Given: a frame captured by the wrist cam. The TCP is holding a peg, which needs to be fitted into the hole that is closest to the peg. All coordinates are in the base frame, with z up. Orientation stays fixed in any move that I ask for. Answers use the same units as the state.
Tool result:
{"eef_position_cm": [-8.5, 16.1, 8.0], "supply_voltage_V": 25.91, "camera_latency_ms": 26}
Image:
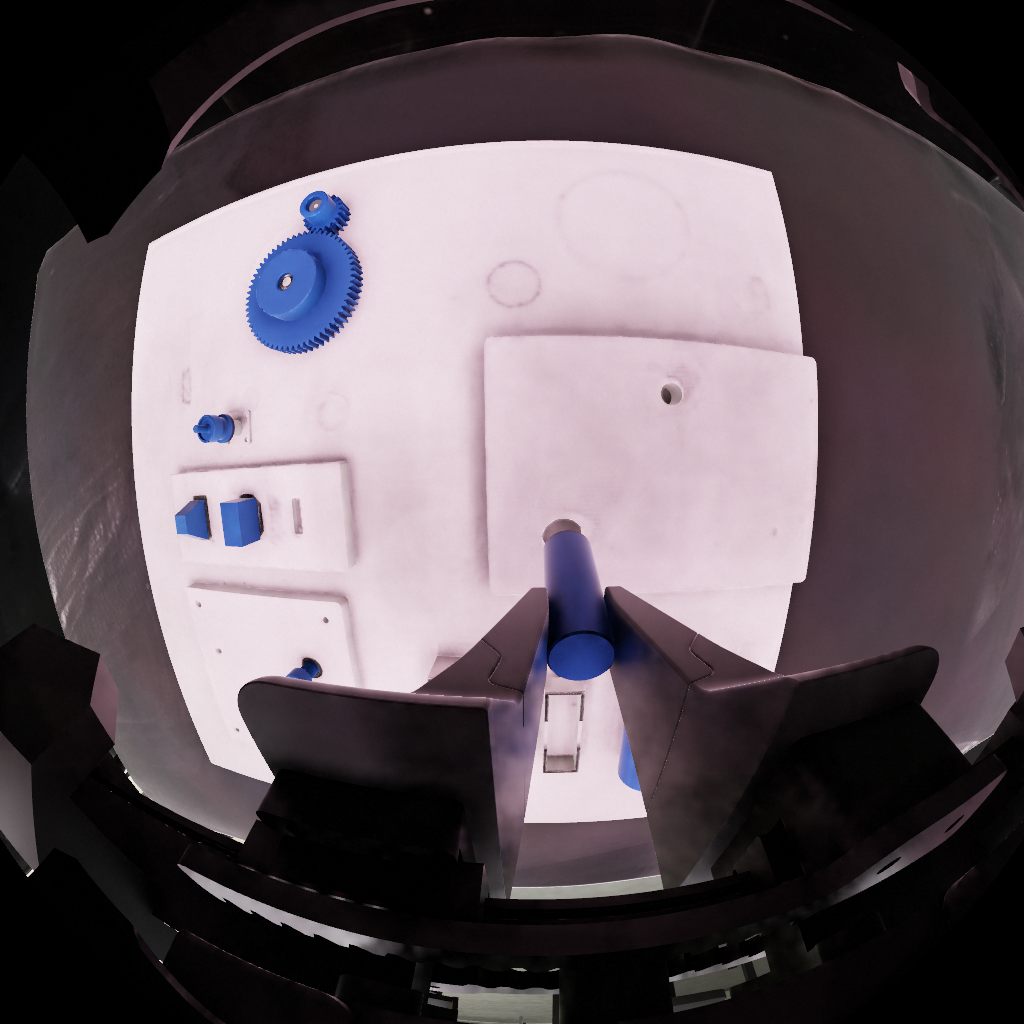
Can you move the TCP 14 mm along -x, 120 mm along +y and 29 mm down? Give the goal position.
[-9.9, 28.1, 5.1]
